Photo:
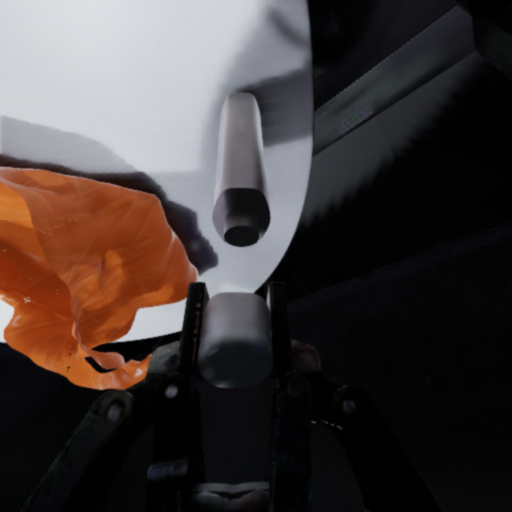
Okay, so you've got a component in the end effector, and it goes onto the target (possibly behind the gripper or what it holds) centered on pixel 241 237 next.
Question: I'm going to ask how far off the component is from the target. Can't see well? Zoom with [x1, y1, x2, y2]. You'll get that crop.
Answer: [90, 200, 340, 450]
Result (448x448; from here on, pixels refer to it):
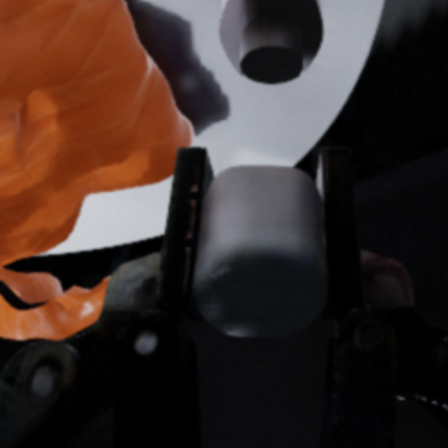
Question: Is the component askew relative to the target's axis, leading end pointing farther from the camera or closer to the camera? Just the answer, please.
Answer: farther
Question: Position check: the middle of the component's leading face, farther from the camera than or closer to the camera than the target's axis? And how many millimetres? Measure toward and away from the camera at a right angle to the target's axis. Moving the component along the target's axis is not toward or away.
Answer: farther, 8.7 mm
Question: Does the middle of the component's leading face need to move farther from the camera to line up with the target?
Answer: no
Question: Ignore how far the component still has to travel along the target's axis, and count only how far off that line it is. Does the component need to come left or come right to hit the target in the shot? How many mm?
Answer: Right, 2.0 mm
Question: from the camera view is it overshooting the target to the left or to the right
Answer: to the left
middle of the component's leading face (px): (263, 218)
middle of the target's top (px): (271, 66)
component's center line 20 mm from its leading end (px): (261, 298)
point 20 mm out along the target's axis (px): (271, 125)
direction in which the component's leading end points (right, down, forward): [-0.02, -0.71, 0.70]
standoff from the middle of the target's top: 42.3 mm
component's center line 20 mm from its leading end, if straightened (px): (262, 302)
